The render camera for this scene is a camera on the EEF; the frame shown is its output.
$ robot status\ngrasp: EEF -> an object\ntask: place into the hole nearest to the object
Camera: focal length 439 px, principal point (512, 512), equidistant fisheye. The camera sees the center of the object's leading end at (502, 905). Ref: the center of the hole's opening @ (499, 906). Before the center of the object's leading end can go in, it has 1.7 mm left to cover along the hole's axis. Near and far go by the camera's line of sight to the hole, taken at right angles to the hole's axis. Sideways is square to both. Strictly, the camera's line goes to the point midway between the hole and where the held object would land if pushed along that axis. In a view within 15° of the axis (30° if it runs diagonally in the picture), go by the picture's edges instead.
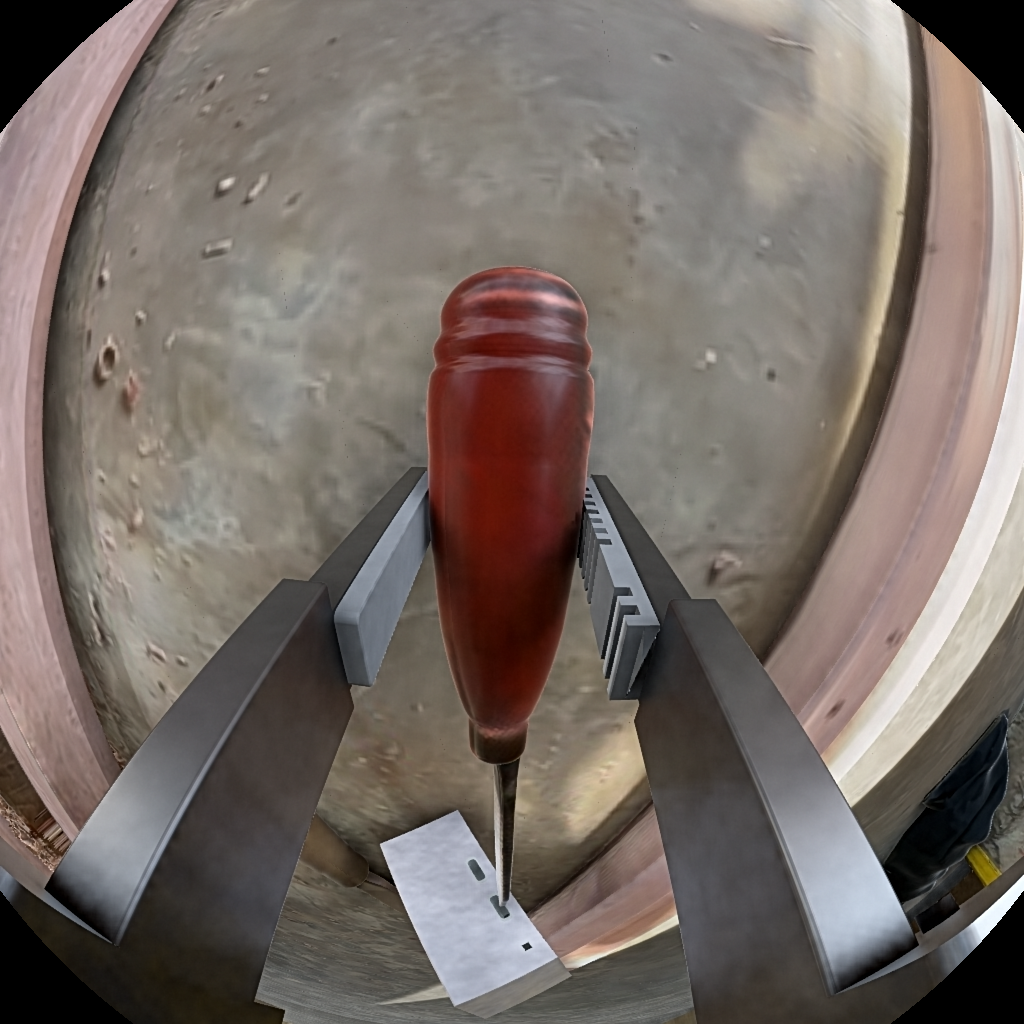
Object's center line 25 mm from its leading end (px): (504, 874)
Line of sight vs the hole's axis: 25°
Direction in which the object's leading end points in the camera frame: [-0.03, 0.98, 0.19]
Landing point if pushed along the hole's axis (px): (503, 906)
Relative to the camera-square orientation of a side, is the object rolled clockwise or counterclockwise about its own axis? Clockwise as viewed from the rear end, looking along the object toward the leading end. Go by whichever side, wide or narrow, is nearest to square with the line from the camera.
Counterclockwise
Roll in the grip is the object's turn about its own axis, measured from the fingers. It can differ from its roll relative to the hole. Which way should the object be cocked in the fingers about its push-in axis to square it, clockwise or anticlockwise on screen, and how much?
clockwise, 13°
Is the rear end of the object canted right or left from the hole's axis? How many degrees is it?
15° right
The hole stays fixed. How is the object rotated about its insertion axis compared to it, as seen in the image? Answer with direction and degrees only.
clockwise 15 degrees
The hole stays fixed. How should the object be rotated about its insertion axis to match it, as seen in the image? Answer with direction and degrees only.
counterclockwise 15 degrees
